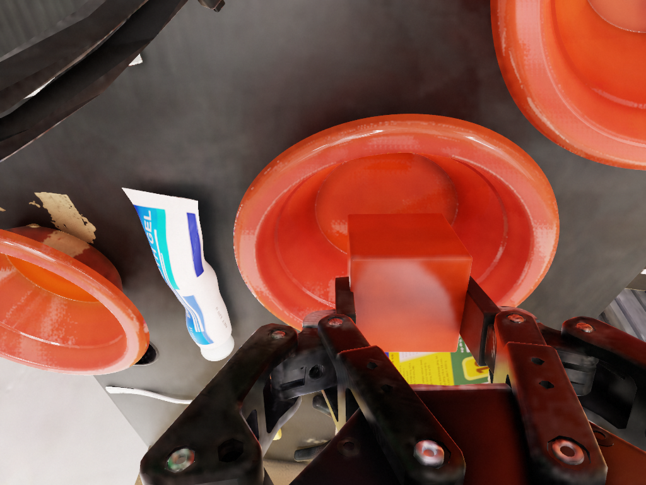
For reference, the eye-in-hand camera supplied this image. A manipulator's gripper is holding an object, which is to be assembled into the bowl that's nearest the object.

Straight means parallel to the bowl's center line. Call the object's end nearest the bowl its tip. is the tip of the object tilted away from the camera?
yes
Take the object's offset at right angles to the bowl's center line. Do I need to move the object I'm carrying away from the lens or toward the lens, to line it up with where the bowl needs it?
I need to move it away from the lens.
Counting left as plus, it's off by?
-3 mm
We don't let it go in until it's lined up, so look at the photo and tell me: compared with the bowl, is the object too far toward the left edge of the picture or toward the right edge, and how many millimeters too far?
Toward the right edge, 3 mm
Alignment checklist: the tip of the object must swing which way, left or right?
right
